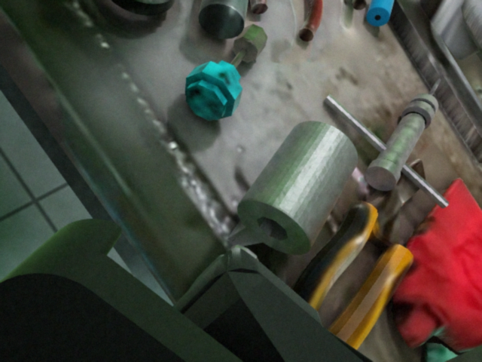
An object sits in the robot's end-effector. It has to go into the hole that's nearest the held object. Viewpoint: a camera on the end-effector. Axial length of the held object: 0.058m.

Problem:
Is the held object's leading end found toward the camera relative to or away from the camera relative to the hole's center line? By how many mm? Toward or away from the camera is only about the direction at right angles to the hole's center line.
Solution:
toward, 4.4 mm
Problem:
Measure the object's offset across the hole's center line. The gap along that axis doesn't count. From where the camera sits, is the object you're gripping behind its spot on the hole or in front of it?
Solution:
In front
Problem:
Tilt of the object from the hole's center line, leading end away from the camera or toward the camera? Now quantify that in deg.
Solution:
toward, 1 degree
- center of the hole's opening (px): x=272, y=228
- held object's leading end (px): x=246, y=253
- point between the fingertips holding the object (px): x=226, y=280
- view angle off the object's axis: 70 degrees
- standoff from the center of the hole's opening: 16.9 mm
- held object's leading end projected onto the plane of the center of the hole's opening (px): x=268, y=220
